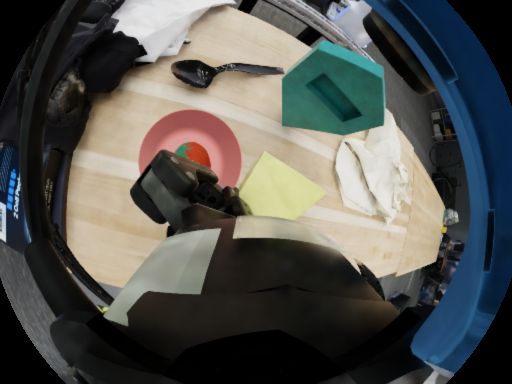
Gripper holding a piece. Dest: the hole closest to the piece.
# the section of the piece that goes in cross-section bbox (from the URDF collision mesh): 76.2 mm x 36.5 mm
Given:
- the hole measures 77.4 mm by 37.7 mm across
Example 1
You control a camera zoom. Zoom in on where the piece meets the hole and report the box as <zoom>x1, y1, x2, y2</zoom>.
<zoom>210, 20, 440, 250</zoom>
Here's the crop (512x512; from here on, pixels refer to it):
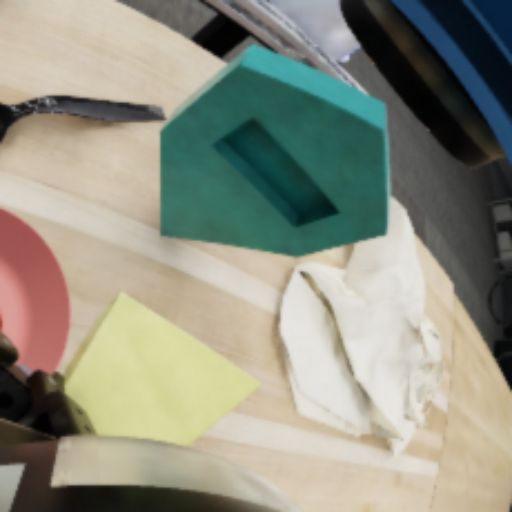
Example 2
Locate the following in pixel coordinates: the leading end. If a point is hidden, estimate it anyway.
[178, 347]
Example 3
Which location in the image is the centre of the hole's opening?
[277, 177]
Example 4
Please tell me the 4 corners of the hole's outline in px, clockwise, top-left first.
[209, 145], [252, 117], [340, 213], [294, 228]
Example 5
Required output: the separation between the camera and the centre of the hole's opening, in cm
25.7 cm
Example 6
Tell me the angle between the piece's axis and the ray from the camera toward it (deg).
68°
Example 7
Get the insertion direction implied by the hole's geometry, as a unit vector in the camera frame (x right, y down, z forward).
[0.45, -0.88, 0.18]
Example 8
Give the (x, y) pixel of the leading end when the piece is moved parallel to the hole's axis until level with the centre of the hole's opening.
[255, 173]
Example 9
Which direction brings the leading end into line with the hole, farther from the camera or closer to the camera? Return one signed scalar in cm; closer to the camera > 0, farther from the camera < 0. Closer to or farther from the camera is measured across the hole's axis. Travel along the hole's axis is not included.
0.4
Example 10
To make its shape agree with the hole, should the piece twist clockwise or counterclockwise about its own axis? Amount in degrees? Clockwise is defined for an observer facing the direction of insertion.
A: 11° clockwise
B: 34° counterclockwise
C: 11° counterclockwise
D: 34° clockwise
A
